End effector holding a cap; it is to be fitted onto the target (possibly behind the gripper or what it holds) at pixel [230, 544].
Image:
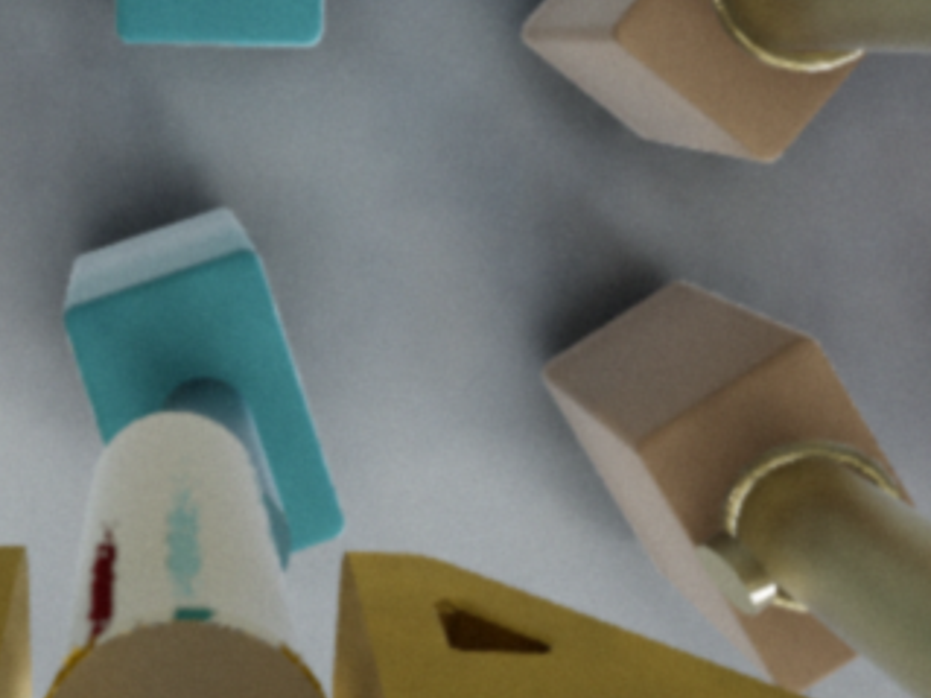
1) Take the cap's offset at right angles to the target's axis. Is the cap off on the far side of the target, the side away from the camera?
No
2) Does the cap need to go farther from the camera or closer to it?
Farther from the camera, by 5.0 mm.
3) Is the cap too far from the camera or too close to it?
Too close to the camera, by 5.0 mm.
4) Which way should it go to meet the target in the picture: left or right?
Right
